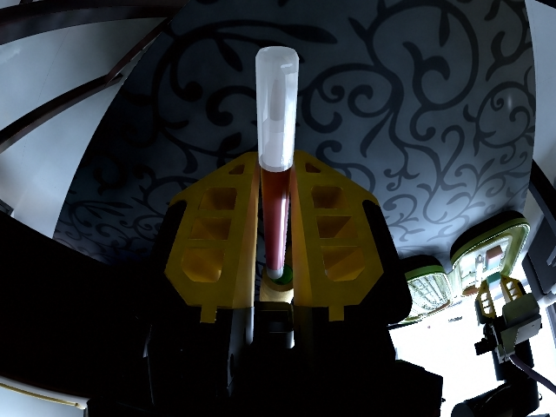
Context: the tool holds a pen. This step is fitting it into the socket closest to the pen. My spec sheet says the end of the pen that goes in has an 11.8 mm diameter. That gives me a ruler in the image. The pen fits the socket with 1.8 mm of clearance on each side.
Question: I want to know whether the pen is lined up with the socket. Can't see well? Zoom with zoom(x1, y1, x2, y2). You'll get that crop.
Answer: zoom(220, 200, 320, 300)
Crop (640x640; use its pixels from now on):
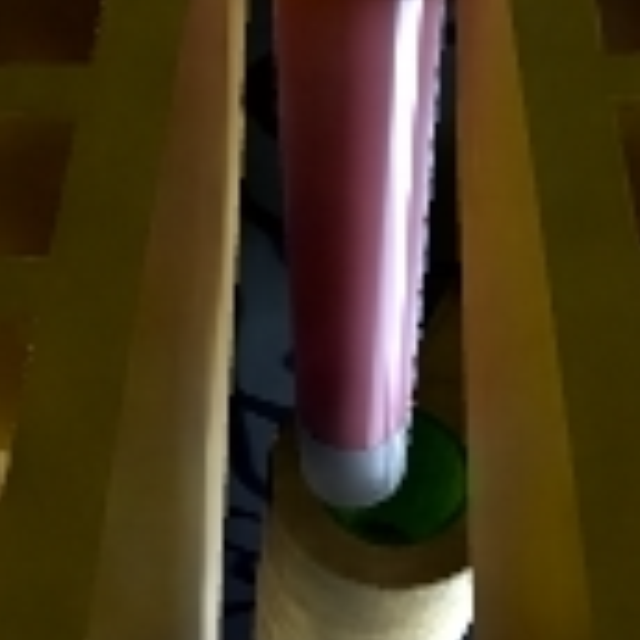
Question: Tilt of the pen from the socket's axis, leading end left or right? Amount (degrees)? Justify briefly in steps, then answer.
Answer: Leading end at (352, 464)
50 mm back along its center line: (354, 213)
If it were straight, that would be at (401, 209)
The difference has a component of 44.9 px left
At about 12.16 px/mm, that's 44.9 / 12.16 = 3.7 mm
Its rear end leans asin(3.7 / 50) = 4° that way, so its leading end points right
So: 4° right
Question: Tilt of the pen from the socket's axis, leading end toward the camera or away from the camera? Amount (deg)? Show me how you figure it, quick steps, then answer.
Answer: If it were straight, the pen would be seen about 25° from end-on
It's seen about 24° from end-on
Its rear end leans 25 - 24 = 1° toward the camera, so its leading end points away from the camera
So: 1° away
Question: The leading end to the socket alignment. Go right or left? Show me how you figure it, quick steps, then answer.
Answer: Leading end at (352, 464), socket at (394, 473)
Gap along the axis ≈ 2.1 mm
Pushed straight in, it lands at (351, 472)
Its miss has a component of 42.5 px left
Scale that way ≈ 9.18 px/mm
Offset = 42.5 / 9.18 = 4.6 mm
So: Right
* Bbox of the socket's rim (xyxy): [324, 411, 464, 539]
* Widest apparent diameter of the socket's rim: 141 px
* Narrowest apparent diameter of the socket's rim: 126 px
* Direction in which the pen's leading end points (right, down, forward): [-0.01, 0.62, 0.78]
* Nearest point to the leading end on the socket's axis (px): (396, 465)
